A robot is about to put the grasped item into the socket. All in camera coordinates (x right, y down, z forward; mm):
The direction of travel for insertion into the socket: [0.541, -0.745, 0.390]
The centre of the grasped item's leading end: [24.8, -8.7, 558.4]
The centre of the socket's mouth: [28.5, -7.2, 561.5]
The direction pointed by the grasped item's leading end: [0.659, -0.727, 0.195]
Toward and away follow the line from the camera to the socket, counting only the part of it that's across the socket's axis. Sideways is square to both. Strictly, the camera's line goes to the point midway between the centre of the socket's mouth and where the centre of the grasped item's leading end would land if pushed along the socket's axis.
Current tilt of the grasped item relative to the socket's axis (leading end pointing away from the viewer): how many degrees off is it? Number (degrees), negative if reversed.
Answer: -11

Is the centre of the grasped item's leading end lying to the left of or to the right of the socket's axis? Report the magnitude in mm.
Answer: Left, 3.8 mm

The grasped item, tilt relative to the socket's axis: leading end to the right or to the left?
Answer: Right

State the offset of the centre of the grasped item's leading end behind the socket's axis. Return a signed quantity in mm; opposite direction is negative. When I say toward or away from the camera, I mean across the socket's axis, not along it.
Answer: -2.6
